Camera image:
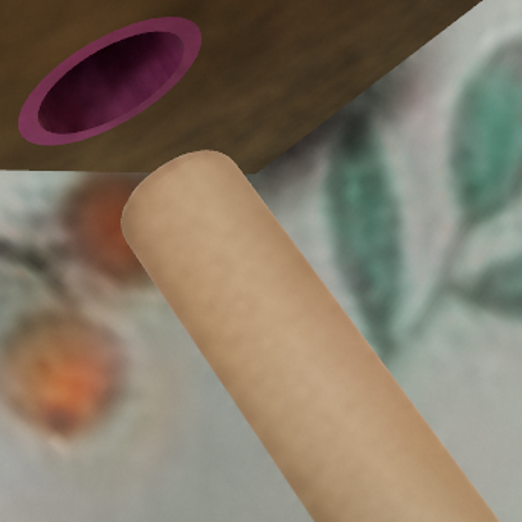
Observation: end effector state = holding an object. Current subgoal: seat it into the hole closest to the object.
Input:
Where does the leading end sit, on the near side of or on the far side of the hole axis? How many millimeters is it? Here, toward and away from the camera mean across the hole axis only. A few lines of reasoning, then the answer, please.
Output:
Leading end at [160, 172], hole at [112, 85]
Gap along the axis ≈ 10.9 mm
Pushed straight in, it lands at [116, 98]
Its miss has a component of 13.2 px to the far side
Scale that way ≈ 3.38 px/mm
Offset = 13.2 / 3.38 = 3.9 mm
Final answer: 3.9 mm to the far side

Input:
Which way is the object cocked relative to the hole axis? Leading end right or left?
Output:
Left

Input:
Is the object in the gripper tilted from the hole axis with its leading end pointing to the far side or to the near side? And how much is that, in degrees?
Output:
1 deg to the near side

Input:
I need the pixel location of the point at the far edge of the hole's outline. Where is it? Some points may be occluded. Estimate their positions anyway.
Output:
[128, 111]

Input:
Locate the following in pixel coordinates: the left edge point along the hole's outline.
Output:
[41, 127]

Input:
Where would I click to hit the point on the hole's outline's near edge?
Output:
[93, 53]

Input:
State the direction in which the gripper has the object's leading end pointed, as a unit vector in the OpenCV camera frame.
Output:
[-0.56, -0.77, 0.29]

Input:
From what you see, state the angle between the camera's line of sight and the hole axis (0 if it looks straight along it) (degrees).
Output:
66

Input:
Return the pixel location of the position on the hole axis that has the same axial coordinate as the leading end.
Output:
[158, 161]

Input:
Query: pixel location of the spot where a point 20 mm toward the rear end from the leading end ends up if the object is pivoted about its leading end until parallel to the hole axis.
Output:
[249, 322]

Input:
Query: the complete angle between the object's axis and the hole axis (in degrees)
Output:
4
